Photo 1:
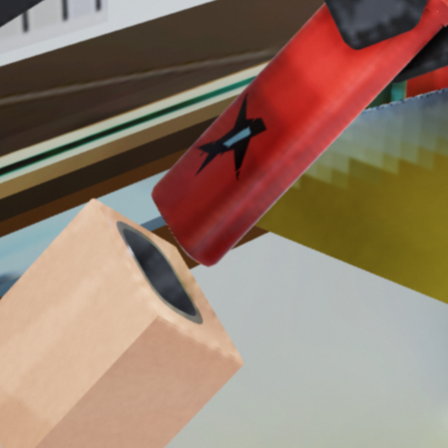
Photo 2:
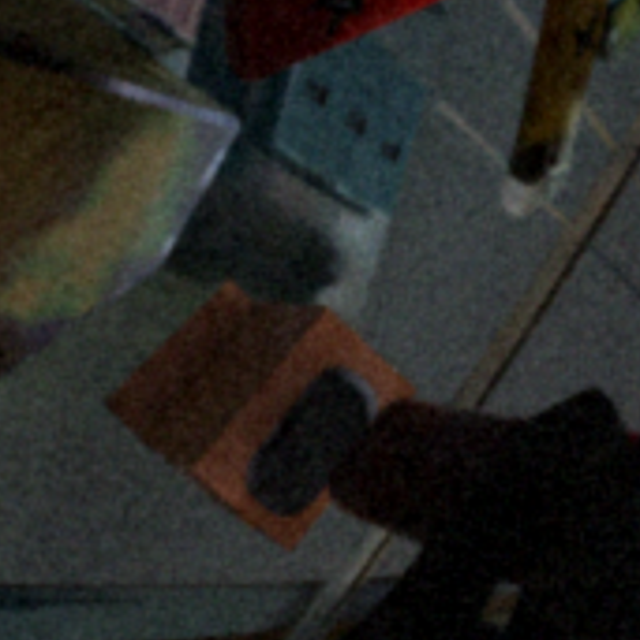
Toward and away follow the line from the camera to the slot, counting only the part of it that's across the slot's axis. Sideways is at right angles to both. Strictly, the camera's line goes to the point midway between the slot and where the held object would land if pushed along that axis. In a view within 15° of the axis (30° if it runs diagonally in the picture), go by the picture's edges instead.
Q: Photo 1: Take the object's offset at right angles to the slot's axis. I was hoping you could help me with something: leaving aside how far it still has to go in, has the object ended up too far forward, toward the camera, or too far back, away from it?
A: forward

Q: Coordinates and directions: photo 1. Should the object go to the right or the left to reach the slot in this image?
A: The right
